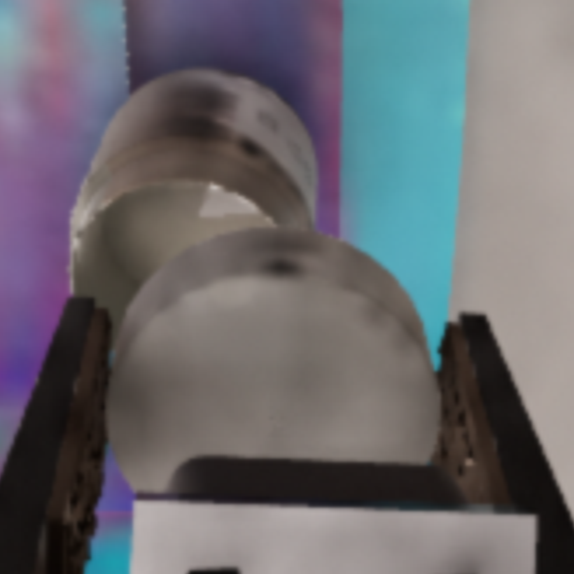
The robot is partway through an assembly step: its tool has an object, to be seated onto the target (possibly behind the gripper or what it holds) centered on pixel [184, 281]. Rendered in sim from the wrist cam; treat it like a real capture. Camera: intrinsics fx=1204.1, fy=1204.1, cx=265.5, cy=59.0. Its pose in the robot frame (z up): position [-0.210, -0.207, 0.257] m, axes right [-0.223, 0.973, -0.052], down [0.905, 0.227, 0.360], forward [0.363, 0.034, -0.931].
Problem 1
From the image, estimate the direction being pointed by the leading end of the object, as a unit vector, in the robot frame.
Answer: [0.04, -0.06, -1.00]
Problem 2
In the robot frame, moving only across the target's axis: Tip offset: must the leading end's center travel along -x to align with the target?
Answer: no
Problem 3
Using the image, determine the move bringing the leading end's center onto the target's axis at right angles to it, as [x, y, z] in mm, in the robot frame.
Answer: [14.6, -16.2, 0.0]
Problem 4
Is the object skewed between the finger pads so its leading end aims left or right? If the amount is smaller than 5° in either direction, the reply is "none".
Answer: none
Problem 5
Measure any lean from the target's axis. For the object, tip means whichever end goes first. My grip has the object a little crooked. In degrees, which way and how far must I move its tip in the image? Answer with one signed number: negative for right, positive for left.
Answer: -3°
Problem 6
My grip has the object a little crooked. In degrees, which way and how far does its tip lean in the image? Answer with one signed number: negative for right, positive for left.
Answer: 3°
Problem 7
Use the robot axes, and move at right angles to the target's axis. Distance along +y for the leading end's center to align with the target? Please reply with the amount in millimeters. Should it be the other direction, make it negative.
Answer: -16.2
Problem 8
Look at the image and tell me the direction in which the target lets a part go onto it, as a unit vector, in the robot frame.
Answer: [0.00, 0.00, -1.00]
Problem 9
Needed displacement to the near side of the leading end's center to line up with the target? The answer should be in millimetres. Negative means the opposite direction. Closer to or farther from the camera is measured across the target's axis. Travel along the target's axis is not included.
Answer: -13.2
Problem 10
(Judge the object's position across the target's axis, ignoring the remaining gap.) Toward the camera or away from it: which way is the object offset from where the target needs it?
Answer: Toward
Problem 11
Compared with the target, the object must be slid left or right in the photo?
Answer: Left
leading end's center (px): (272, 362)
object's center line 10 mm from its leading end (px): (273, 401)
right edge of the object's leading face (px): (425, 380)
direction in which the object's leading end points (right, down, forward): [-0.01, -0.34, 0.94]
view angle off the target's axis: 32°
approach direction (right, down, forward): [0.05, -0.36, 0.93]
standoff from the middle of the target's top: 40.6 mm
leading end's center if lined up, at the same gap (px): (155, 414)
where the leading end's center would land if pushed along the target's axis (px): (282, 236)
